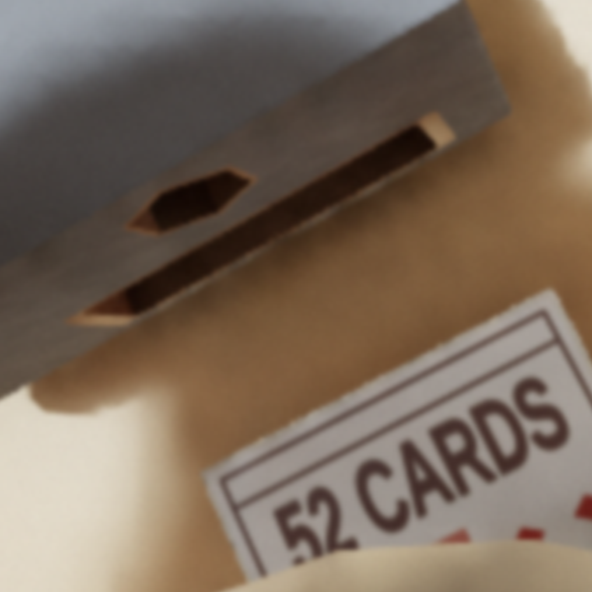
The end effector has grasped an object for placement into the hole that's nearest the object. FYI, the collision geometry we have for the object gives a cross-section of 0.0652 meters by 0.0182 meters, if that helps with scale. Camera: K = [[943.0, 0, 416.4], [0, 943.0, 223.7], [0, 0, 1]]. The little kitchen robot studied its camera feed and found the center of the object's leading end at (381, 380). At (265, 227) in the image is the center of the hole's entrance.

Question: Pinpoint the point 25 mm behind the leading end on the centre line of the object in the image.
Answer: (448, 515)
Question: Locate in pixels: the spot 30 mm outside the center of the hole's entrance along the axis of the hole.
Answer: (339, 382)
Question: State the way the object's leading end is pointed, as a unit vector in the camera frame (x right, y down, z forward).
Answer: [-0.45, -0.87, 0.19]
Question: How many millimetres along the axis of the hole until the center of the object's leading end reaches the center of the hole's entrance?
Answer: 32.7 mm
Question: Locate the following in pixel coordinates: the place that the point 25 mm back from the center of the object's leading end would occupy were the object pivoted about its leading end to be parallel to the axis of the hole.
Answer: (448, 515)
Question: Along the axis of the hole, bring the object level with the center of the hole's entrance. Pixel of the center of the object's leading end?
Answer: (300, 215)
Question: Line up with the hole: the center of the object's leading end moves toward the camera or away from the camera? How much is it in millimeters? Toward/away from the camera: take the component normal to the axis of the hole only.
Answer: Unclear from this view: probably between 10.0 mm toward and 1.0 mm toward. I'd look again from closer, or from another side.
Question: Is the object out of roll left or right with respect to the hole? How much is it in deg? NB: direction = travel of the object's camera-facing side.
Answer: Right, 6°
